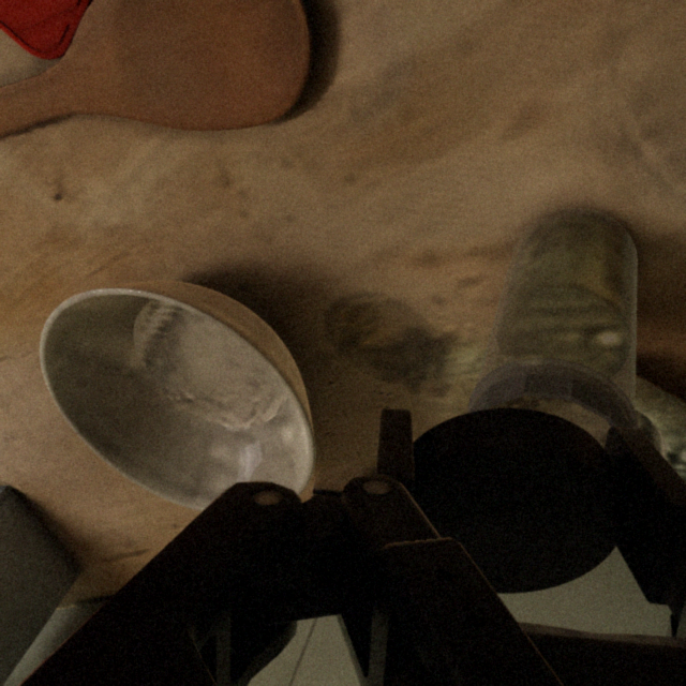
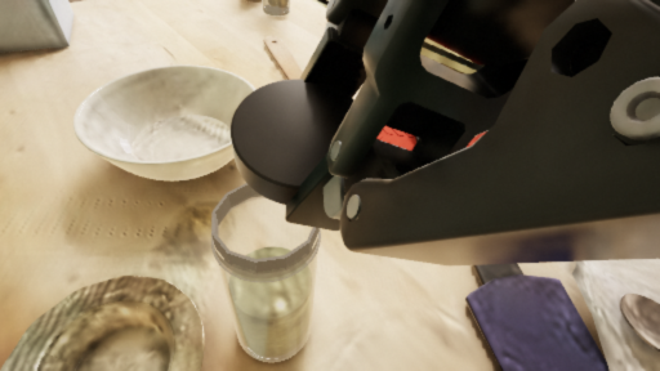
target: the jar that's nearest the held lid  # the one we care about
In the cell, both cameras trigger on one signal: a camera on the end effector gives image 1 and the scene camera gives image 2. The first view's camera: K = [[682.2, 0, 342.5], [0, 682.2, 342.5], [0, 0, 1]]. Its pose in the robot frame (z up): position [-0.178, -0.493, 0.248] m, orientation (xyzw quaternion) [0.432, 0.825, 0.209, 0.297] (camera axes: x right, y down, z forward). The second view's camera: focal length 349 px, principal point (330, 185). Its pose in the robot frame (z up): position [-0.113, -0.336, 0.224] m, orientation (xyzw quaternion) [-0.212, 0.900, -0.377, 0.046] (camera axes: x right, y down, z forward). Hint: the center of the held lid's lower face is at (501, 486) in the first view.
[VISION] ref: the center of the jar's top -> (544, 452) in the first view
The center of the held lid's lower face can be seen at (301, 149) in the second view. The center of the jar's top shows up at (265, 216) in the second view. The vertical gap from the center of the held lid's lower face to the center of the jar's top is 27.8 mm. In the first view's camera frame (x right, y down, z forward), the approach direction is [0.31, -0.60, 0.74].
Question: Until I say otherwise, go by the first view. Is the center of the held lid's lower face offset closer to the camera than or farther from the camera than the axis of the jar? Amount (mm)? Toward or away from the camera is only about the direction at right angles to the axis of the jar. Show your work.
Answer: The first view: leading end at (501, 486), jar at (544, 452)
The second view: leading end at (301, 149), jar at (265, 216)
Let g be the gap along the axis, d the offset away from the first view's camera, and s the offset to the right in the first view
s ≈ -9.4 mm
In the first view it looks 9.4 mm out along the axis: 0.72 g + 0.69 d + 0.02 s = 9.4
In the second view it looks 15.6 mm across the axis (right is positive): -1.0 d - 0.07 s = 15.6
Solving: g = 27.6 mm, d = -14.9 mm
=> 14.9 mm closer

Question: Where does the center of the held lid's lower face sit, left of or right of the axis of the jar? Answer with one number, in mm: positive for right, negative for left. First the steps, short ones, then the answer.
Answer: Leading end at (501, 486), jar at (544, 452)
Gap along the axis ≈ 27.8 mm
Pushed straight on, it lands at (515, 407)
Its miss has a component of 35.8 px left
Scale that way ≈ 3.82 px/mm
Offset = 35.8 / 3.82 = 9.4 mm
=> -9.4

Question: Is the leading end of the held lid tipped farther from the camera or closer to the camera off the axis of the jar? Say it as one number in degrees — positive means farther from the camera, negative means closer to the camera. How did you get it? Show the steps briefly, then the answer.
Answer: Leading end at (501, 486)
10 mm back along its center line: (505, 520)
If it were straight, that would be at (495, 519)
The difference has a component of 0.6 px closer to the camera
At about 2.79 px/mm, that's 0.6 / 2.79 = 0.2 mm
Its tail end leans asin(0.2 / 10) = 1° that way, so its leading end points farther from the camera
=> 1

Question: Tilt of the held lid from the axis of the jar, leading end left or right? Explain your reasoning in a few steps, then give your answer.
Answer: Leading end at (501, 486)
10 mm back along its center line: (505, 520)
If it were straight, that would be at (495, 519)
The difference has a component of 10.2 px right
At about 4.58 px/mm, that's 10.2 / 4.58 = 2.2 mm
Its tail end leans asin(2.2 / 10) = 13° that way, so its leading end points left
=> Left
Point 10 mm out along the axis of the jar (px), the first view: (541, 479)
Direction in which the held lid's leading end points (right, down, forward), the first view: [0.09, -0.60, 0.79]
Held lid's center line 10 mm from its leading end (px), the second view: (303, 132)
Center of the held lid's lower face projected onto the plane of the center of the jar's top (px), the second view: (300, 197)

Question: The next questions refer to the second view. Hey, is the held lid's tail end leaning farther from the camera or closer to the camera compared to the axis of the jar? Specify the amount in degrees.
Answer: 13° closer

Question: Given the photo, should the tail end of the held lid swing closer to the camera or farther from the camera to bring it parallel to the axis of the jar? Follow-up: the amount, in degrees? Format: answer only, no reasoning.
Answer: 13° farther

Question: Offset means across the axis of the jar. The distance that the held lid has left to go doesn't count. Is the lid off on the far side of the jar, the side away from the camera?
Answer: Yes

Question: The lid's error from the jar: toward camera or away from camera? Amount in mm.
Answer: Away from camera, 9.6 mm.
